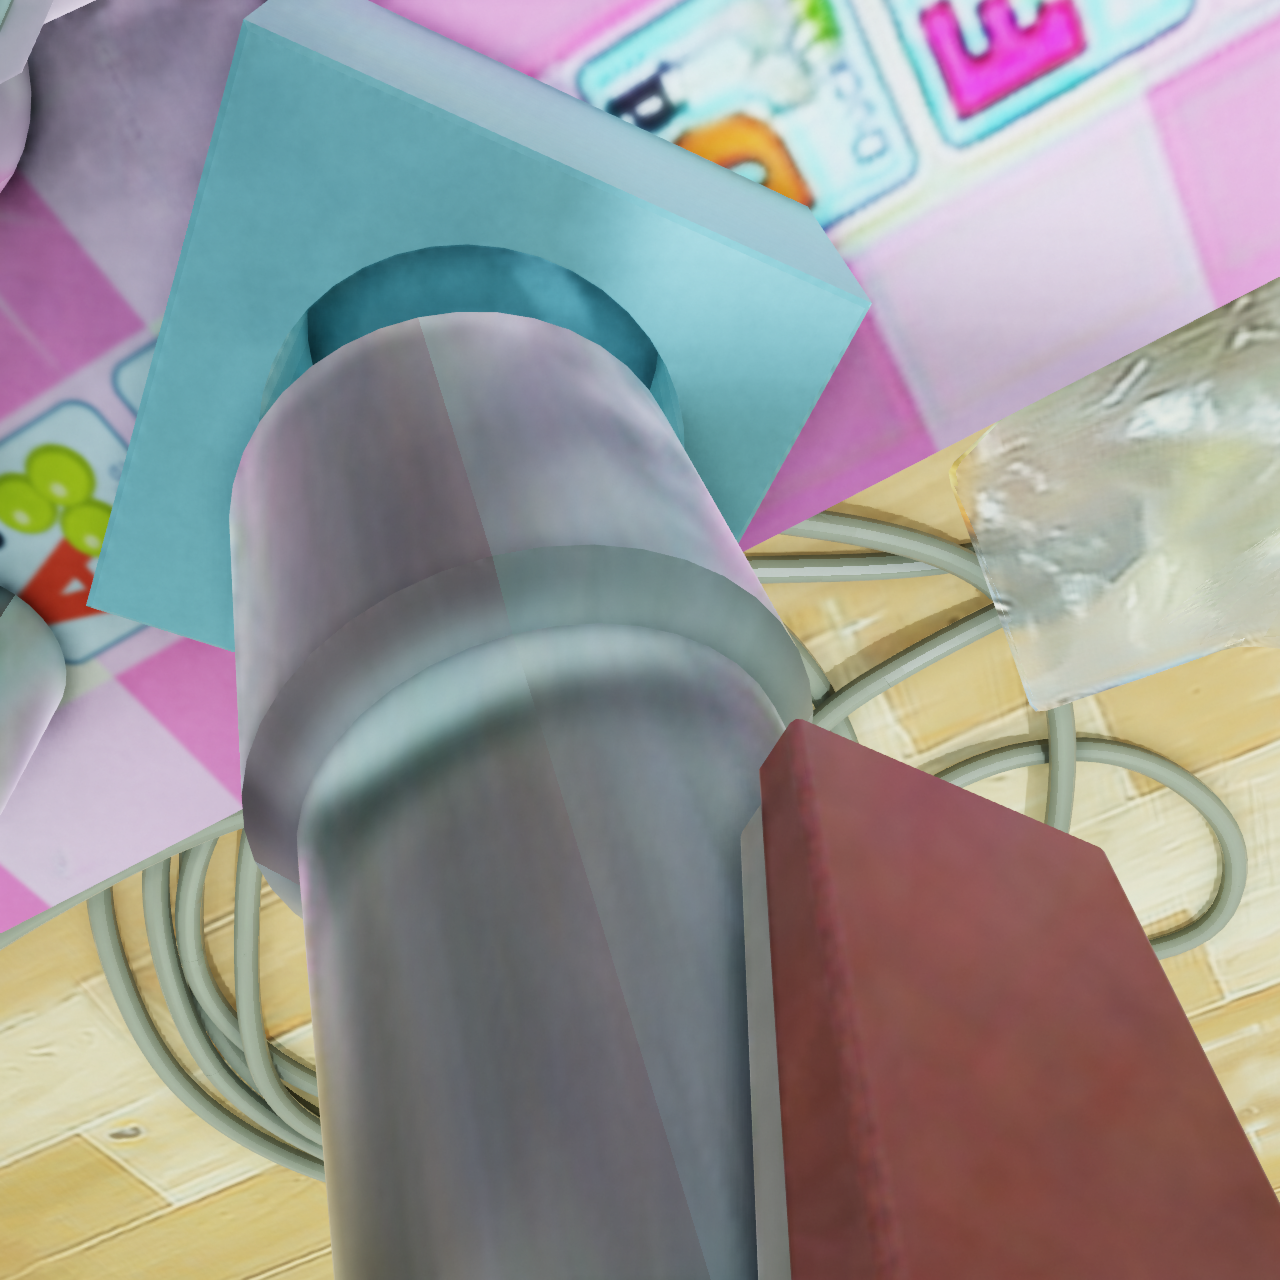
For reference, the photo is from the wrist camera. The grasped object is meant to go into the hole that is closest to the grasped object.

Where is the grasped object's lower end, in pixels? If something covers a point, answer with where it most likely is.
(465, 523)
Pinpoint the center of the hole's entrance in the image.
(475, 456)
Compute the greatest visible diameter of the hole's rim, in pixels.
427 px
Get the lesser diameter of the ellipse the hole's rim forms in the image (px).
385 px
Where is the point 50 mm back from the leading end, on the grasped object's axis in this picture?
(582, 920)
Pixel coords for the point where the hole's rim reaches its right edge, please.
(681, 479)
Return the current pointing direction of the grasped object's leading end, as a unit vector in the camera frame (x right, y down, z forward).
[-0.26, -0.61, 0.74]
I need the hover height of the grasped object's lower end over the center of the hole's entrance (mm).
20.6 mm
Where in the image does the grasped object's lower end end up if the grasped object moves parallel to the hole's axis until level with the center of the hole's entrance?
(474, 436)
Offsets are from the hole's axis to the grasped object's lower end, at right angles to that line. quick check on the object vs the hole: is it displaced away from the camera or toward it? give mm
toward the camera, 2.4 mm
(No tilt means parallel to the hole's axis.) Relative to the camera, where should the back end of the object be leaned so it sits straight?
Toward the camera
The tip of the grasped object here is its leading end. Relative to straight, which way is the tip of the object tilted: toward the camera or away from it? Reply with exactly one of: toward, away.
toward
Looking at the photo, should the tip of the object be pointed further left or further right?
It should be pointed further right.
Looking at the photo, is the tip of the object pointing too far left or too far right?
It's pointing too far left.
